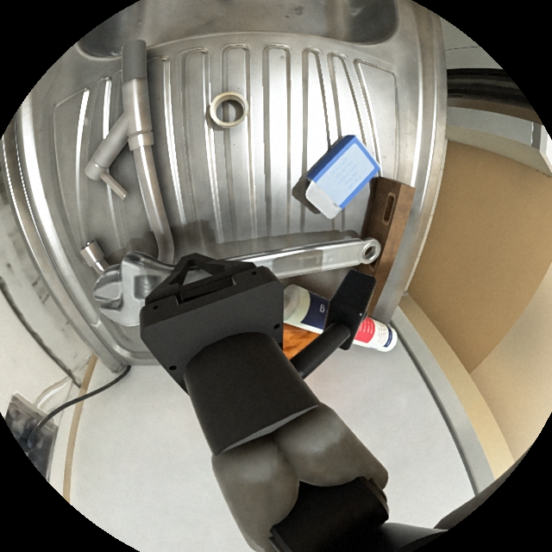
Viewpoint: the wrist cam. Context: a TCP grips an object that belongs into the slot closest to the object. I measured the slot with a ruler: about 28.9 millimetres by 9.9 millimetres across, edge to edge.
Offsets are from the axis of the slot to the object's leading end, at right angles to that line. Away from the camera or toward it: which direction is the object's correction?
Away from the camera.

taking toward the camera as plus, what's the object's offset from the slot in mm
+8.7 mm

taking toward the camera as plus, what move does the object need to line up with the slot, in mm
-8.7 mm

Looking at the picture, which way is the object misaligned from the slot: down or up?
Up

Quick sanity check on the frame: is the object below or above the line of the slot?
Above

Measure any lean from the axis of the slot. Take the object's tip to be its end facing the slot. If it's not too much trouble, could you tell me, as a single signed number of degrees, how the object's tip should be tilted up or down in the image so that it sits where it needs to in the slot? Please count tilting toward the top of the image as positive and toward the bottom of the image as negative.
-7°

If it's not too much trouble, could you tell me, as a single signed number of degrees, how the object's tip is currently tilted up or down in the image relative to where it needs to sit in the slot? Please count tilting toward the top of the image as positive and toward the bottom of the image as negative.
+7°

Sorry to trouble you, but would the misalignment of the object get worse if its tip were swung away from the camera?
Yes
